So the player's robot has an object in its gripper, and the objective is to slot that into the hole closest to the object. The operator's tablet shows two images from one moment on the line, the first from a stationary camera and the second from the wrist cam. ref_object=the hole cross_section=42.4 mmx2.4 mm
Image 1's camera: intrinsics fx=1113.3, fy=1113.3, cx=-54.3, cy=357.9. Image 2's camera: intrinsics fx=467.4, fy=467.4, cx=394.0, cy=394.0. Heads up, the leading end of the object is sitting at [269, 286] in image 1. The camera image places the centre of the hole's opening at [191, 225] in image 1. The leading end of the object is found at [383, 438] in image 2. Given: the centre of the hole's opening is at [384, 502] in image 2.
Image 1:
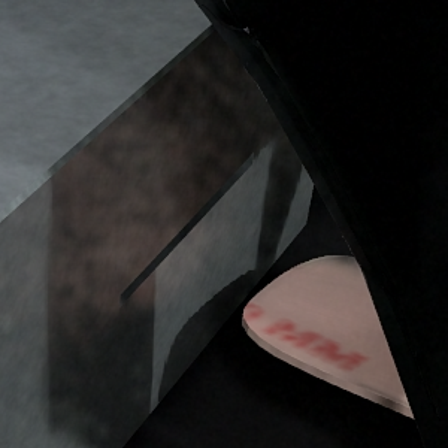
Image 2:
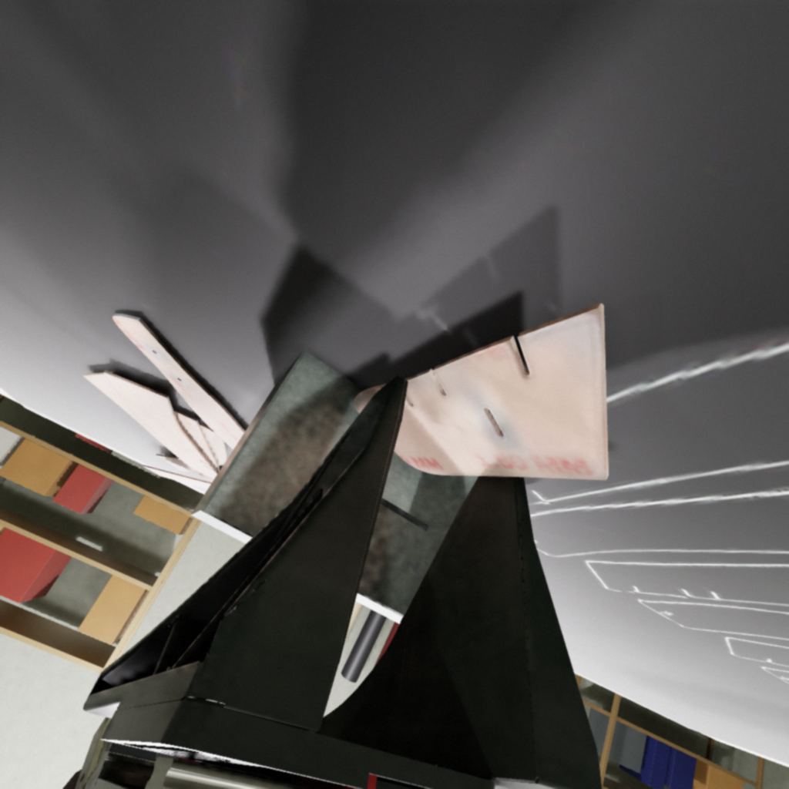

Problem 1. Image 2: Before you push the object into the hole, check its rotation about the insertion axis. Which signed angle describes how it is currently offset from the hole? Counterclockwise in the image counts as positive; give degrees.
-12°
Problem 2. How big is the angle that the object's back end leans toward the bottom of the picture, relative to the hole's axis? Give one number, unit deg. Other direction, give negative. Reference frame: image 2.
4
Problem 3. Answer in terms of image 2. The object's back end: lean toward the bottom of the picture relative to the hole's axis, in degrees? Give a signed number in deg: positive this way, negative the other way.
4
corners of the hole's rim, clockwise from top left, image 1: [253, 152], [252, 164], [119, 307], [120, 295]
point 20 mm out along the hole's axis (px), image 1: [315, 269]
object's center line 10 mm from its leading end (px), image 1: [326, 306]
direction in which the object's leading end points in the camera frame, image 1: [-0.77, -0.36, 0.53]
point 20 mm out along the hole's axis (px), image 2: [408, 499]
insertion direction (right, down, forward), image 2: [-0.44, 0.25, 0.86]
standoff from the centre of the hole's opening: 8.9 mm
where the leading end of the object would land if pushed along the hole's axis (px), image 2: [374, 442]
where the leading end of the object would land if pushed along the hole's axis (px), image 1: [221, 268]
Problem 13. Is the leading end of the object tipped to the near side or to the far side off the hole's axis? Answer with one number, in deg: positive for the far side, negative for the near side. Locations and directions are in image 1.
4
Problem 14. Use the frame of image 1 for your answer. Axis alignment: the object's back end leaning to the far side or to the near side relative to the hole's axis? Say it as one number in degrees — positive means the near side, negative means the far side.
4
